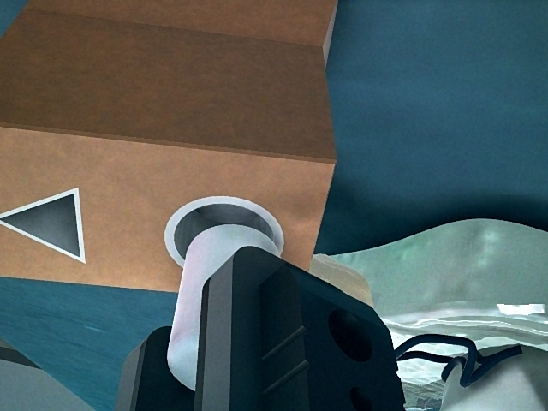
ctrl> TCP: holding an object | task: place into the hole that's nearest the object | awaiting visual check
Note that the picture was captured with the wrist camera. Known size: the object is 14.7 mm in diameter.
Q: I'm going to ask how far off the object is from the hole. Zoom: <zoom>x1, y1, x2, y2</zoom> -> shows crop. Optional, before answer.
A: <zoom>70, 120, 300, 350</zoom>
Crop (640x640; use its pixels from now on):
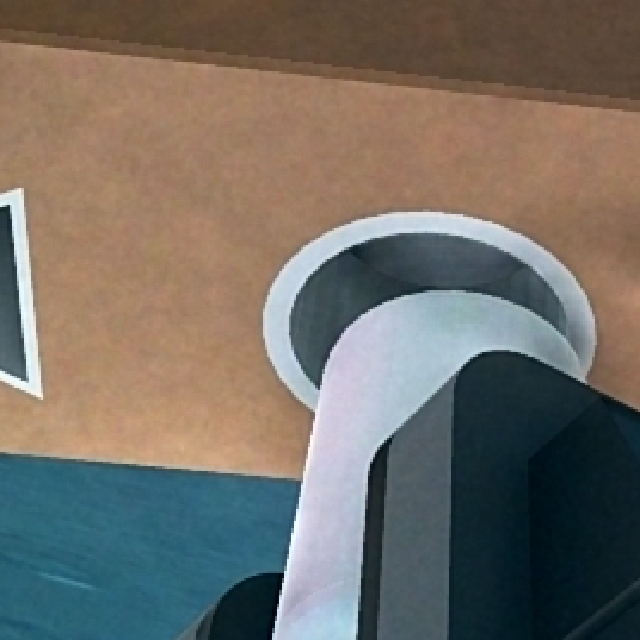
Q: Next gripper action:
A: Move the object 2 mm left and 2 mm closer to the camera. Then push it straight in.
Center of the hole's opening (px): [430, 338]
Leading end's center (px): [457, 376]
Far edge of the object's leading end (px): [449, 463]
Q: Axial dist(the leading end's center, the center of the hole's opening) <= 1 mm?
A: Yes
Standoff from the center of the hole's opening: 1 mm
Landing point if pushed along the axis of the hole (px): [458, 368]
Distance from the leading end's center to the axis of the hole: 3 mm
